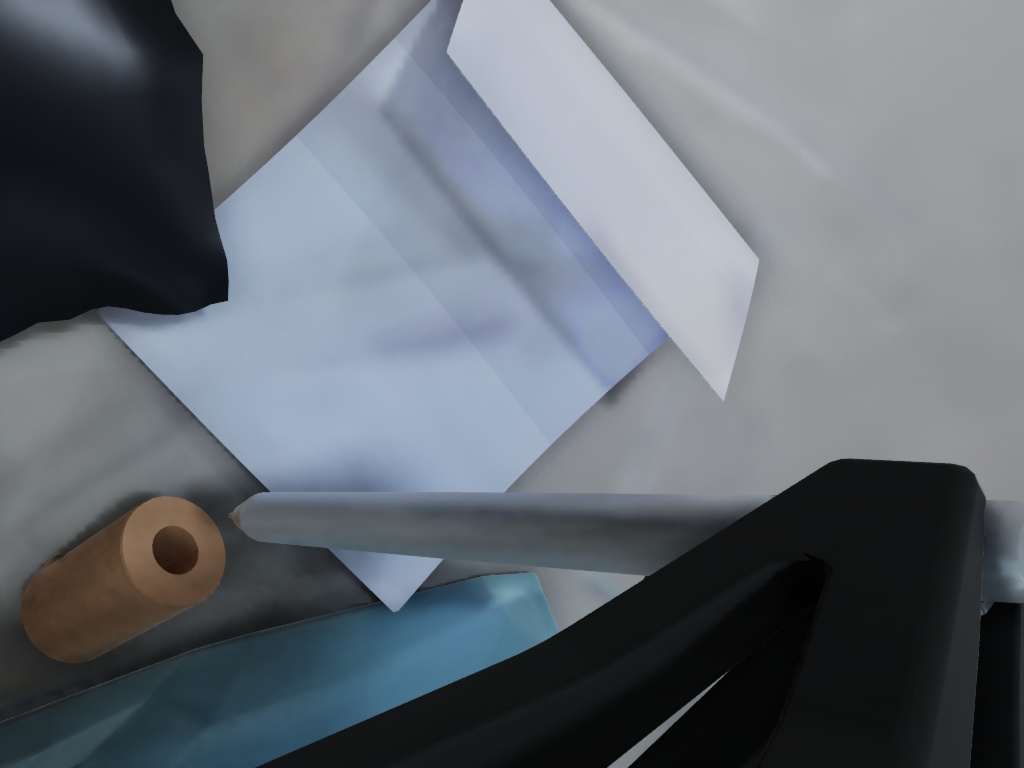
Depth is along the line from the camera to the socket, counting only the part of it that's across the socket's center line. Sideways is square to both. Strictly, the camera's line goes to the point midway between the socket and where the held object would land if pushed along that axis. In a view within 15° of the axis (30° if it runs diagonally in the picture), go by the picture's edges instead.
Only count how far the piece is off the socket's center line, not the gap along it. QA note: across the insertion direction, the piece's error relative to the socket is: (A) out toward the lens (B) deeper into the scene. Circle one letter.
A
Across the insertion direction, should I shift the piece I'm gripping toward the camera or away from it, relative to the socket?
I should shift it away from the camera.
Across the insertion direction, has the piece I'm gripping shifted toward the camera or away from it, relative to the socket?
It has shifted toward the camera.
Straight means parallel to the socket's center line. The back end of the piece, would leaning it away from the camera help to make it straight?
Yes
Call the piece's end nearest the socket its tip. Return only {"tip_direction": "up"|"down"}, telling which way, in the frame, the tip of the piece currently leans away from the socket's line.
{"tip_direction": "up"}
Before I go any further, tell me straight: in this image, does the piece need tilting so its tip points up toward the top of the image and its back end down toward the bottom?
No
